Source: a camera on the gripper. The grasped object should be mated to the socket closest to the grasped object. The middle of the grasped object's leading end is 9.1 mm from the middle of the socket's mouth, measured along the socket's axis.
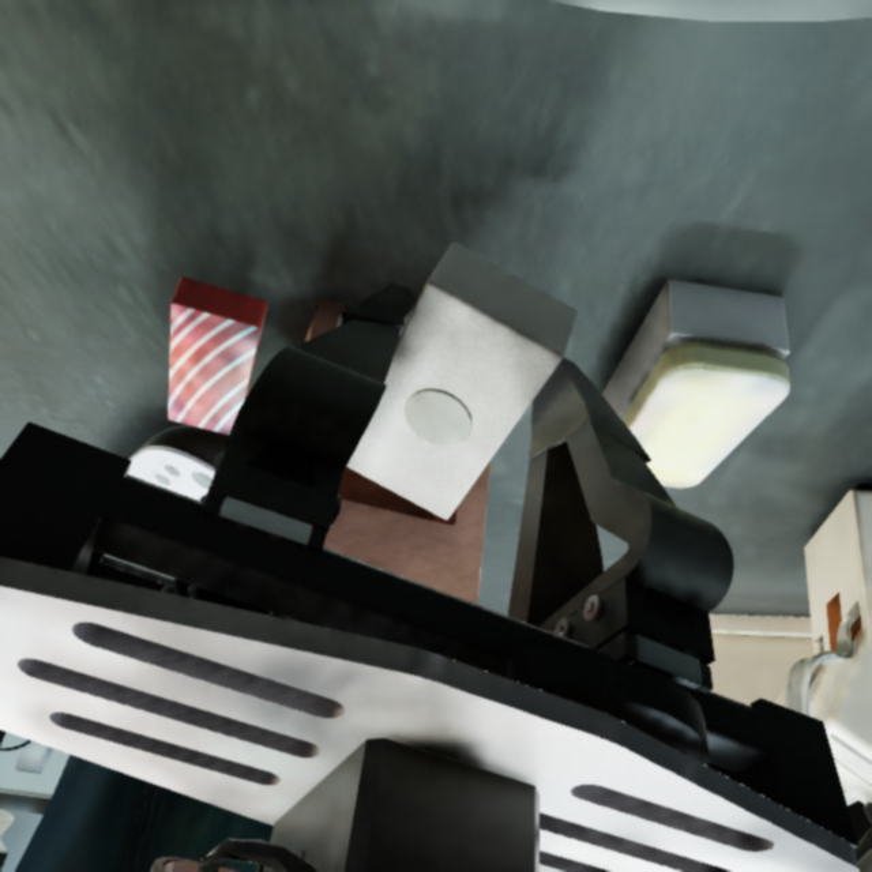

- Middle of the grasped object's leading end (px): (405, 469)
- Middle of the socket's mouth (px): (401, 475)
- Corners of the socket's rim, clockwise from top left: (348, 425), (463, 456), (455, 526), (334, 497)
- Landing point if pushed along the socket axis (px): (397, 480)
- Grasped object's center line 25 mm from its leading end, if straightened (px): (432, 437)

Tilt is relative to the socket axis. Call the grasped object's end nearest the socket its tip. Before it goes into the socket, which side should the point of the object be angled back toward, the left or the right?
It should be angled back toward the right.

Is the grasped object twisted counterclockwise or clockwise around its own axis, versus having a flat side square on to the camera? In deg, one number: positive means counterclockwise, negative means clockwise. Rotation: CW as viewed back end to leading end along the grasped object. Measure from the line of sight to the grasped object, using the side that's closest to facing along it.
2

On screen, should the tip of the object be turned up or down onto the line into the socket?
up

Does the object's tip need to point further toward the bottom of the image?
No

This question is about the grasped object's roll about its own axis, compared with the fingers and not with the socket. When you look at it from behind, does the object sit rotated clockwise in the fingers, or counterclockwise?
clockwise

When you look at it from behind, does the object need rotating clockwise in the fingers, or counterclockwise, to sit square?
counterclockwise

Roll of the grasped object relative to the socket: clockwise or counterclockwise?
Clockwise

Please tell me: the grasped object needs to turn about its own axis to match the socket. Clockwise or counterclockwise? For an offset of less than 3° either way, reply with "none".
Counterclockwise

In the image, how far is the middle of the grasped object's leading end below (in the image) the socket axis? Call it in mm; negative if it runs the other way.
2

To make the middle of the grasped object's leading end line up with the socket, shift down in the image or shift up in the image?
Up
